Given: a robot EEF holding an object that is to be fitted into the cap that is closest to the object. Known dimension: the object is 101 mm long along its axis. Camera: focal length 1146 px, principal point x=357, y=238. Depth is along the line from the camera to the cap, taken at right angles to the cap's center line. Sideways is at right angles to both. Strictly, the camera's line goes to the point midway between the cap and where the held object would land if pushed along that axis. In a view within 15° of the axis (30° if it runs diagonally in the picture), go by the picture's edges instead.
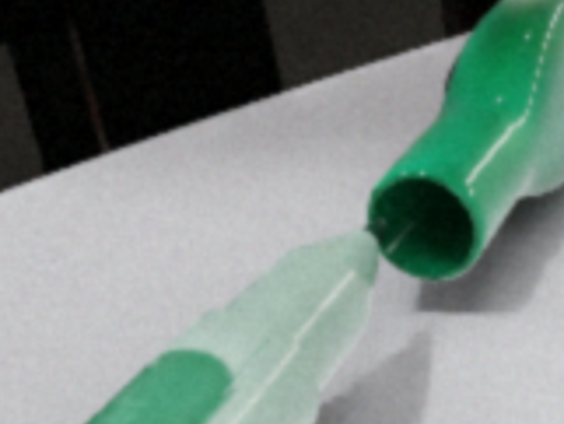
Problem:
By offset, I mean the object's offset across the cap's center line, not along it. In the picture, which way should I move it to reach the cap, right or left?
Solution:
right
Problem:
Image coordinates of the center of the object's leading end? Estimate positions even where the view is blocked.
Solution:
x=385, y=220
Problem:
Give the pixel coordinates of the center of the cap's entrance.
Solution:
x=422, y=227
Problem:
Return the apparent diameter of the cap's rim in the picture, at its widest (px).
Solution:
107
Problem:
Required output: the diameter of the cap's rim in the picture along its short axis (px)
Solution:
89
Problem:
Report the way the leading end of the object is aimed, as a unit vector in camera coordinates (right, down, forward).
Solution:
[0.38, -0.42, 0.83]
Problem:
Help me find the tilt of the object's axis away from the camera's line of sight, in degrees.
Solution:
33
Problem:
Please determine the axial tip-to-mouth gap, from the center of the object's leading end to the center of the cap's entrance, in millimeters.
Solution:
2.5
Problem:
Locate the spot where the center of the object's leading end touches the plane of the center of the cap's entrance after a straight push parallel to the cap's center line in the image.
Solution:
x=395, y=207
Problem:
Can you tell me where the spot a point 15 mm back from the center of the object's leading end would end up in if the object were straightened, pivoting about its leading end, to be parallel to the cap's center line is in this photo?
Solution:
x=310, y=310
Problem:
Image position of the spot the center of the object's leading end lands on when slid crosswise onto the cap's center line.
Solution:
x=412, y=240
